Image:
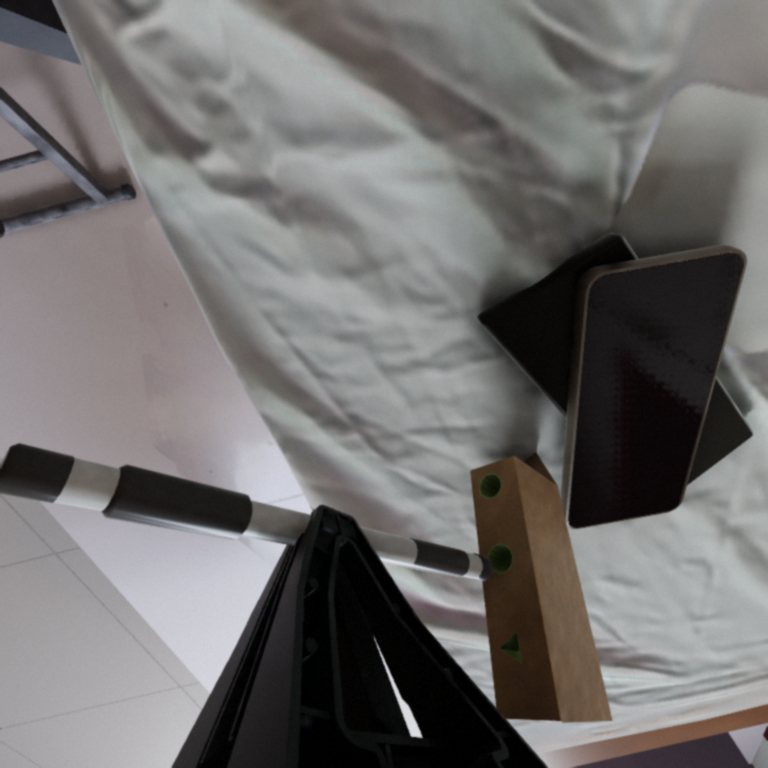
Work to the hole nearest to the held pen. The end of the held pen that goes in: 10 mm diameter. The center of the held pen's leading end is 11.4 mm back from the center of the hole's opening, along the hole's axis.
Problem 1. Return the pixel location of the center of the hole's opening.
[500, 558]

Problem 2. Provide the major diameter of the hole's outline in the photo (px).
28 px

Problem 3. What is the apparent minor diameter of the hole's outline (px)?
23 px

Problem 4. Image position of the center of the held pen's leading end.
[483, 568]

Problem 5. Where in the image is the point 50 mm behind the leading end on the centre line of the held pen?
[401, 550]

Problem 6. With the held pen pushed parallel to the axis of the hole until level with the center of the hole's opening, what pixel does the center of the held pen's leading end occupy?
[497, 573]

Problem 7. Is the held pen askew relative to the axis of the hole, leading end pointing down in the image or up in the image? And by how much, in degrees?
up, 4.2°

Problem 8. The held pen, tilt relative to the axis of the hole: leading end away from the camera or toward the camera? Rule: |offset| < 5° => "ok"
ok

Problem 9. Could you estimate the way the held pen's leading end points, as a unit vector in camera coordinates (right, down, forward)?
[0.70, 0.38, 0.61]

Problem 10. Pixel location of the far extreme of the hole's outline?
[489, 554]
